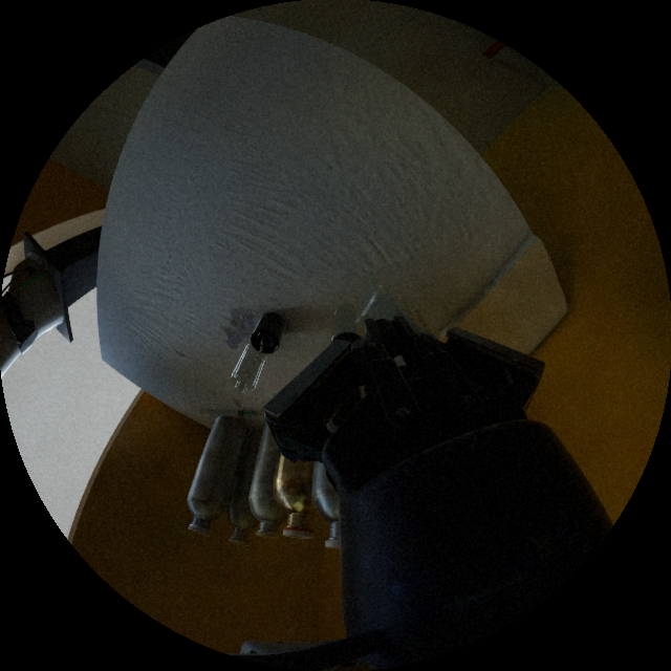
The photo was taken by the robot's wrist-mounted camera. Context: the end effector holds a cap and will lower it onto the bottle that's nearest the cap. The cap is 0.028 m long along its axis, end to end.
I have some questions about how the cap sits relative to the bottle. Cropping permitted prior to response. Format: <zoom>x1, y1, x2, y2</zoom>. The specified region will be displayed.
<zoom>320, 280, 430, 390</zoom>
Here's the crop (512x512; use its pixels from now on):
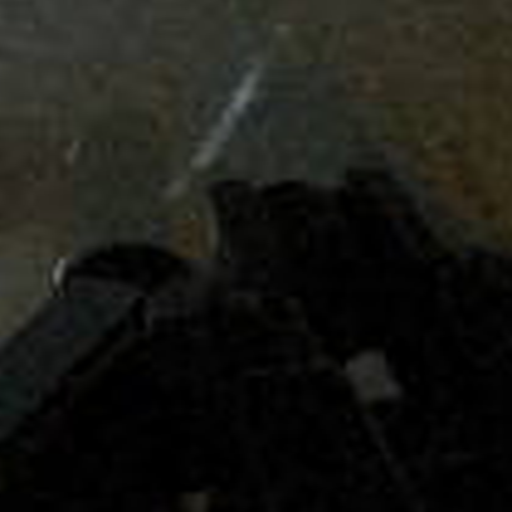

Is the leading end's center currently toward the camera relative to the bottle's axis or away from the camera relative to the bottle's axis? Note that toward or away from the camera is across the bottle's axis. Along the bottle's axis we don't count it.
away

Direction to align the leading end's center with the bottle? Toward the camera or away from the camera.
toward
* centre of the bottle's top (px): (270, 177)
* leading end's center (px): (286, 229)
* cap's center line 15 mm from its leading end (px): (303, 279)
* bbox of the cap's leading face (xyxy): [231, 181, 340, 274]
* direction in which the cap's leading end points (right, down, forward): [-0.03, -0.56, 0.83]
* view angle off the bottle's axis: 31°
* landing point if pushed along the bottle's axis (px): (275, 192)
